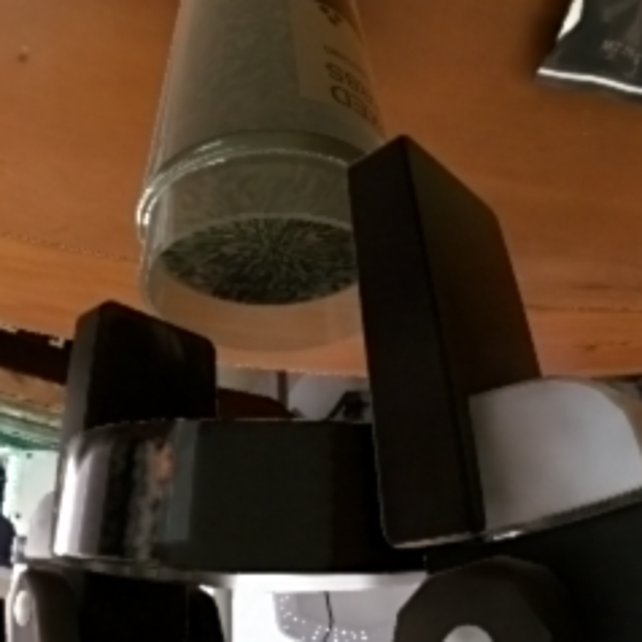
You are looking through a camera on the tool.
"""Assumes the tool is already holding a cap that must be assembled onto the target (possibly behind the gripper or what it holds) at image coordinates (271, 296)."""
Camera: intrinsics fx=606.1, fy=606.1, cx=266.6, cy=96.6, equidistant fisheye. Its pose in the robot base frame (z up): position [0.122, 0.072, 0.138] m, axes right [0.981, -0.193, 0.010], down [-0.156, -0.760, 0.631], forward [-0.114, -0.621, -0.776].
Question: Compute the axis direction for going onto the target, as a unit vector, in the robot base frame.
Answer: [0.00, 0.00, -1.00]
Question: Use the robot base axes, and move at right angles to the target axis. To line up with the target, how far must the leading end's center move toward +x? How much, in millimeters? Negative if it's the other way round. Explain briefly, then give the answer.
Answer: Move to the right ≈ 0.0 mm, along [0.98, -0.18, 0.00]
Move further from the camera ≈ 11.0 mm, along [-0.18, -0.98, 0.00]
x: 0.0 × 0.98 + 11.0 × -0.18 = -2.0 mm
Answer: -2.0
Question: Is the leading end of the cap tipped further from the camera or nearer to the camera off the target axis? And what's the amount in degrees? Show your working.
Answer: If it were straight, the cap would be seen about 75° from end-on
It's seen about 78° from end-on
Its tail end leans 78 - 75 = 3° further from the camera, so its leading end points nearer to the camera
Answer: 3° nearer
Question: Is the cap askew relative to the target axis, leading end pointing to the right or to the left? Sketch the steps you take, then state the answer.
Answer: Leading end at (274, 477)
10 mm back along its center line: (272, 564)
If it were straight, that would be at (276, 564)
The difference has a component of 4.2 px to the left
At about 9.89 px/mm, that's 4.2 / 9.89 = 0.4 mm
Its tail end leans asin(0.4 / 10) = 2° that way, so its leading end points to the right
Answer: right
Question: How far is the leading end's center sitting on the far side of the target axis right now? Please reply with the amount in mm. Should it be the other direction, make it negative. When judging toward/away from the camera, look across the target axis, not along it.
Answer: -11.0
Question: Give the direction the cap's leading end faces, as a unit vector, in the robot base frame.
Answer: [0.05, 0.04, -1.00]
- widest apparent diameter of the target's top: 267 px
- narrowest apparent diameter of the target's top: 141 px
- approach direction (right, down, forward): [-0.01, -0.63, 0.78]
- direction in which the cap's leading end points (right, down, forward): [0.03, -0.67, 0.75]
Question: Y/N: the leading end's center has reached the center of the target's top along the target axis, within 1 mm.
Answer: no
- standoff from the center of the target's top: 30.9 mm
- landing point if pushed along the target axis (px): (270, 254)
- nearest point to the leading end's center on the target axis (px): (275, 498)
